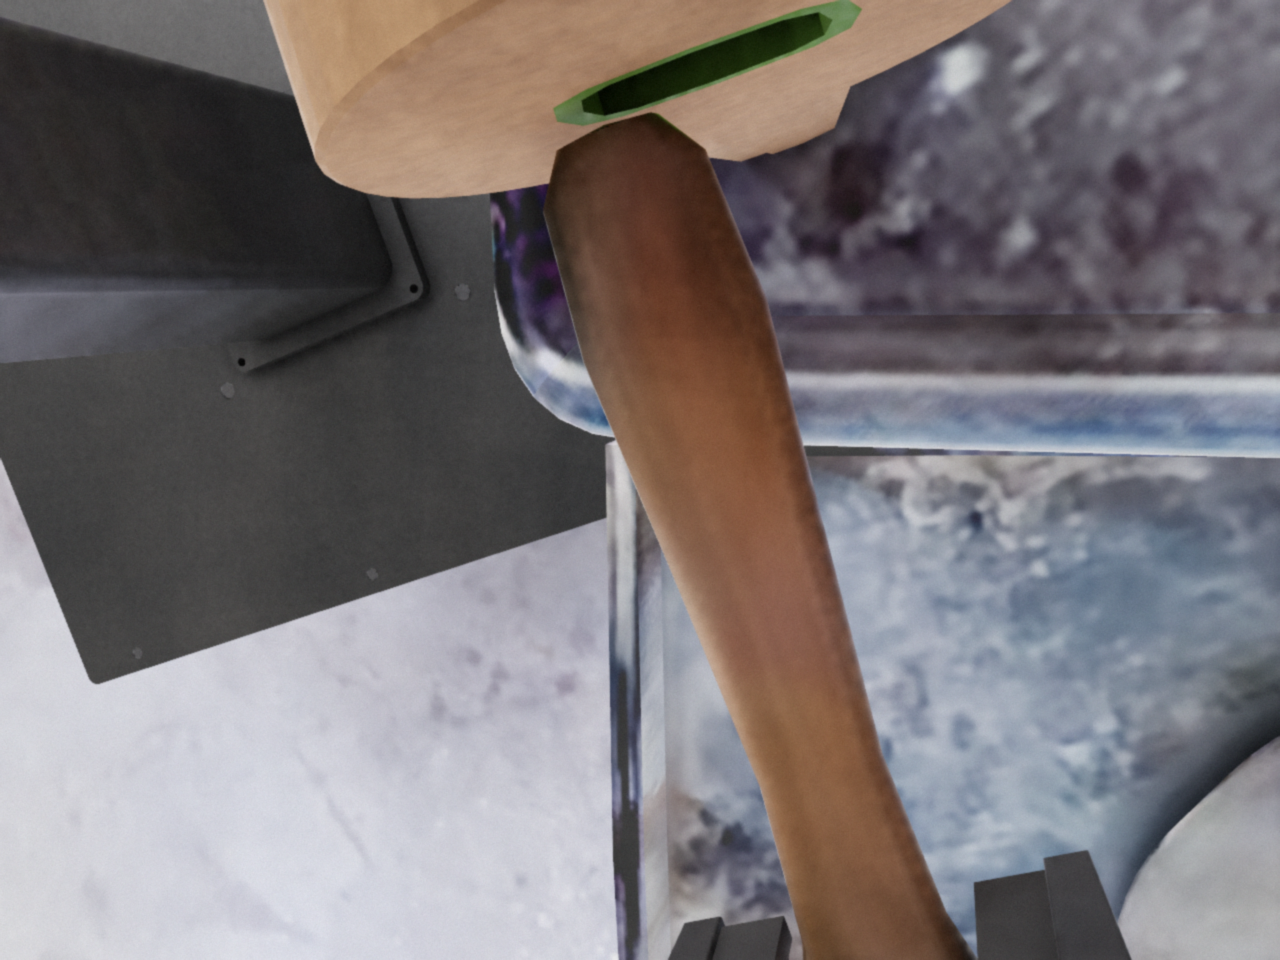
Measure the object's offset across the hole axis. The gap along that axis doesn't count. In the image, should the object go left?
No
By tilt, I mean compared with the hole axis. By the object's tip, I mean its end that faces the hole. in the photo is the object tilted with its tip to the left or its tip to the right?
left
